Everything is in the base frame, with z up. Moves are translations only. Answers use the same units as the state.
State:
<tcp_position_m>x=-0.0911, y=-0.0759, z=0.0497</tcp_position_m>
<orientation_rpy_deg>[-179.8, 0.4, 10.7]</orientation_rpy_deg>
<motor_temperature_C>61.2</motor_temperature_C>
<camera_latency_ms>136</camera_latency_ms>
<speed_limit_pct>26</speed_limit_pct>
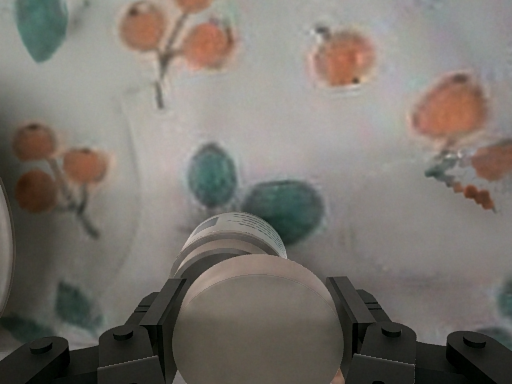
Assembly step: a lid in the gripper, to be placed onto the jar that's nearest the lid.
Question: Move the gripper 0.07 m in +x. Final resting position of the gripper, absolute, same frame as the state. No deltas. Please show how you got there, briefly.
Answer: Now at x=-0.0911, y=-0.0759, z=0.0497
Move by x=0.0700, y=0.0000, z=0.0000
x: -0.0911 + 0.0700 = -0.0211
y: -0.0759 + 0.0000 = -0.0759
z: 0.0497 + 0.0000 = 0.0497
=> x=-0.0211, y=-0.0759, z=0.0497

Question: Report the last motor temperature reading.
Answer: 61.2 C
